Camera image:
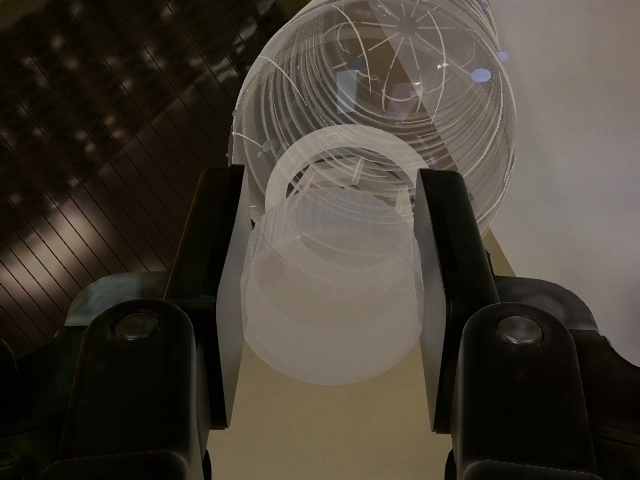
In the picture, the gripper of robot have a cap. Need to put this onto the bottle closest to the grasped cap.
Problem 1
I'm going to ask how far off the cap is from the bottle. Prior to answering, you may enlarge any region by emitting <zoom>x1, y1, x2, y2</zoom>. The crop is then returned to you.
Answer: <zoom>200, 130, 460, 390</zoom>
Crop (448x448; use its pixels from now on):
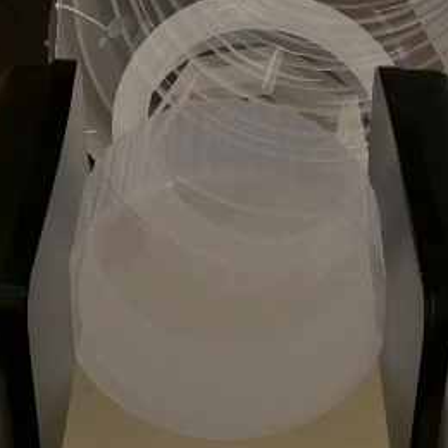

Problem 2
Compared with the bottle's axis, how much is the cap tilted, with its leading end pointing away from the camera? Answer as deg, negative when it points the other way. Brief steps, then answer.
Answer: Leading end at (228, 235)
10 mm back along its center line: (225, 294)
If it were straight, that would be at (211, 288)
The difference has a component of 2.3 px farther from the camera
At about 9.63 px/mm, that's 2.3 / 9.63 = 0.2 mm
Its back end leans asin(0.2 / 10) = 1° that way, so its leading end points closer to the camera
Answer: -1

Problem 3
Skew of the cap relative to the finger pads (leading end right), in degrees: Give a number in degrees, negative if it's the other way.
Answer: 1

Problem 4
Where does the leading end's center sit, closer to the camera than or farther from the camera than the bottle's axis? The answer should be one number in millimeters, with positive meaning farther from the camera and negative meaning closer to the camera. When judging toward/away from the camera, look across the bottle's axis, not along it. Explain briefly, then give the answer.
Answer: Leading end at (228, 235), bottle at (244, 193)
Gap along the axis ≈ 3.7 mm
Pushed straight on, it lands at (233, 217)
Its miss has a component of 27.0 px farther from the camera
Scale that way ≈ 9.1 px/mm
Offset = 27.0 / 9.1 = 3.0 mm
Answer: 3.0

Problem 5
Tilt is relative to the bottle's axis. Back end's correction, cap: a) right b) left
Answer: b

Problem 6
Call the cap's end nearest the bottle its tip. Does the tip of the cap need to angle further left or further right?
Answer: Further right

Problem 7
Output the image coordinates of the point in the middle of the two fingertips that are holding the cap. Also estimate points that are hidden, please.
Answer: (226, 158)

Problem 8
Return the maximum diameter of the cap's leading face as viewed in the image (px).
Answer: 307 px

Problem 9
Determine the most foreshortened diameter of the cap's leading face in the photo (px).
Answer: 261 px

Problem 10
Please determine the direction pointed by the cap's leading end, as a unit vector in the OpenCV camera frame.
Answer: [0.04, -0.49, 0.87]

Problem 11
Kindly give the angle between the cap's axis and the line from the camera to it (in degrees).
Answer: 32 degrees

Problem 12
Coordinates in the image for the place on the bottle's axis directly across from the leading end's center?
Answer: (239, 210)
